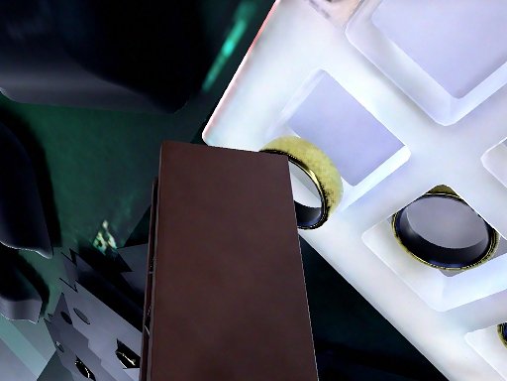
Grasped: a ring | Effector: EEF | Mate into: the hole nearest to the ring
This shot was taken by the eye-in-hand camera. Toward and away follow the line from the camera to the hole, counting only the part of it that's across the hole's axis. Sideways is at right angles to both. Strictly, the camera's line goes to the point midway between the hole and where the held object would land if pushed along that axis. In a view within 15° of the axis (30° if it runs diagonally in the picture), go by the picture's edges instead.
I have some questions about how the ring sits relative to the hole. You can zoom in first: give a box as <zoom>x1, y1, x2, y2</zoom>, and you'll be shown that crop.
<zoom>197, 20, 507, 330</zoom>
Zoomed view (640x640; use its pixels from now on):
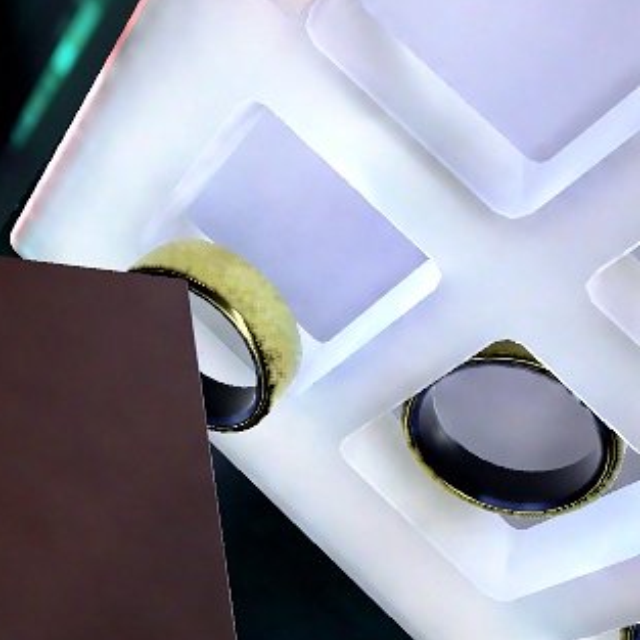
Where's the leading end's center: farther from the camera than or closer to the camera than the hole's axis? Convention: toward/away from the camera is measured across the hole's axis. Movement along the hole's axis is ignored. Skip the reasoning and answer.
farther
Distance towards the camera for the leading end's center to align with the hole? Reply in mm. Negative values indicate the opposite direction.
+9.2
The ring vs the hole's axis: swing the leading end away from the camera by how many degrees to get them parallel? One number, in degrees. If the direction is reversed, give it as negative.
+9
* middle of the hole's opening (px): [270, 262]
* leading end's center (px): [216, 321]
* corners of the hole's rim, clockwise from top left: [251, 92], [446, 275], [286, 401], [131, 251]
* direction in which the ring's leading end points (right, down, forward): [0.61, -0.57, 0.55]
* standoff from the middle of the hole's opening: 3.3 mm
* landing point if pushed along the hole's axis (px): [229, 308]
